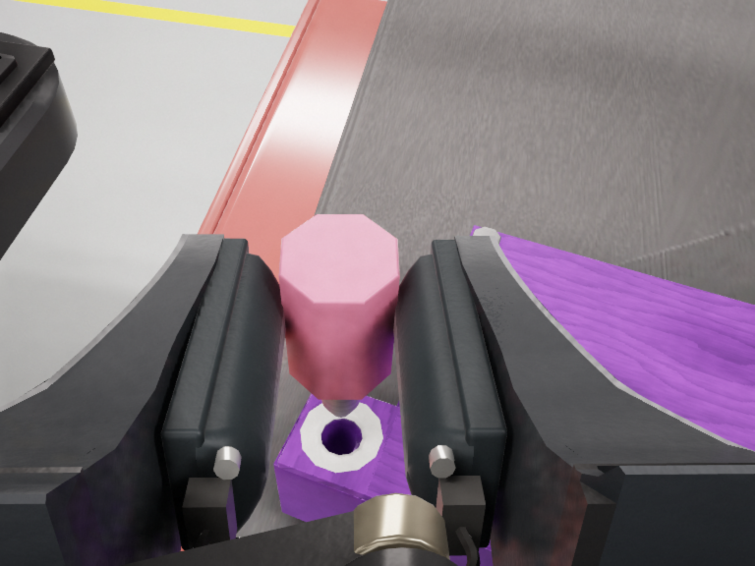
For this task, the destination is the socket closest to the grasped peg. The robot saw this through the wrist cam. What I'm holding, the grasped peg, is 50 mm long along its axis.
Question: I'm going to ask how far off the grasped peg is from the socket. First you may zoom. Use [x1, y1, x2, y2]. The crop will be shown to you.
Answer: [220, 356, 430, 566]
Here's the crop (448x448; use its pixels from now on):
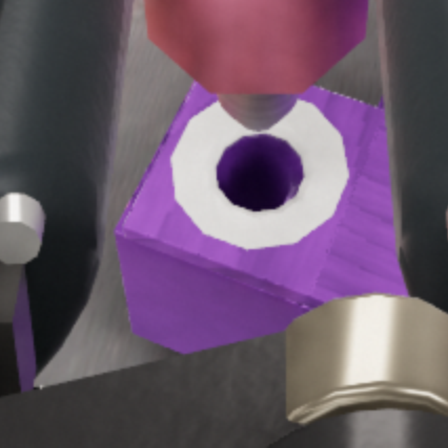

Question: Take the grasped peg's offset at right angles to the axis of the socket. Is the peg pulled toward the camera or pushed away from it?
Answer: pulled

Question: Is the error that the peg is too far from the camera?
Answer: No

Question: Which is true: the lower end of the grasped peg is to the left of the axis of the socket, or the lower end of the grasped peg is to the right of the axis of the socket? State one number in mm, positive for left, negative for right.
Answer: +0.1
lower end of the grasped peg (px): x=258, y=114
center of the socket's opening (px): x=259, y=166
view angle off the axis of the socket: 28°
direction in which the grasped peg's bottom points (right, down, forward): [-0.03, 0.63, 0.78]
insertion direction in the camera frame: [-0.03, 0.64, 0.77]
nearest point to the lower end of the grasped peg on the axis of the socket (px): x=258, y=79
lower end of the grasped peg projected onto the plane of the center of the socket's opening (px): x=259, y=199
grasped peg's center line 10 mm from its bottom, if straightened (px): x=257, y=61
